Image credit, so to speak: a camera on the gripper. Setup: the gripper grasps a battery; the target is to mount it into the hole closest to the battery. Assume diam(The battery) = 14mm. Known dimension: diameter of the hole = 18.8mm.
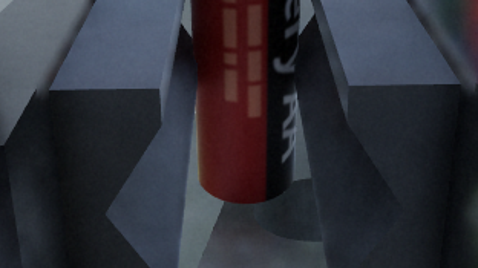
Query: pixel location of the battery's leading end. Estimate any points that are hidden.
[246, 185]
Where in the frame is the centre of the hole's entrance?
[319, 207]
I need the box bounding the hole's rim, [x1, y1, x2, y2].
[253, 177, 386, 241]
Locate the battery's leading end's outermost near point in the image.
[245, 212]
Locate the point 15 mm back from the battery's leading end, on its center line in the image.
[245, 94]
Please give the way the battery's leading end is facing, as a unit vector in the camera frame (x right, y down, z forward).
[0.02, 0.81, 0.58]
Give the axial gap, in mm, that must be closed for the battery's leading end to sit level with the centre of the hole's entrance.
1.6 mm
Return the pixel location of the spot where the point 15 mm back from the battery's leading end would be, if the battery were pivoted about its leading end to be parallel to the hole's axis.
[237, 90]
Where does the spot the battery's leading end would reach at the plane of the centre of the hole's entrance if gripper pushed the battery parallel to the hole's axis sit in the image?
[246, 195]
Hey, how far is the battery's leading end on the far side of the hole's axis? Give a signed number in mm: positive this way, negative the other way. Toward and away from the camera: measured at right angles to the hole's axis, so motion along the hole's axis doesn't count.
5.3
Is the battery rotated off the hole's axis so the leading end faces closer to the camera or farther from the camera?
Farther
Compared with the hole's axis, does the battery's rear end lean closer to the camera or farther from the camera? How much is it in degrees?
6 degrees closer
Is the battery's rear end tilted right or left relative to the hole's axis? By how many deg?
5 degrees right
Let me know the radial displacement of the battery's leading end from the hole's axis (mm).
11.6
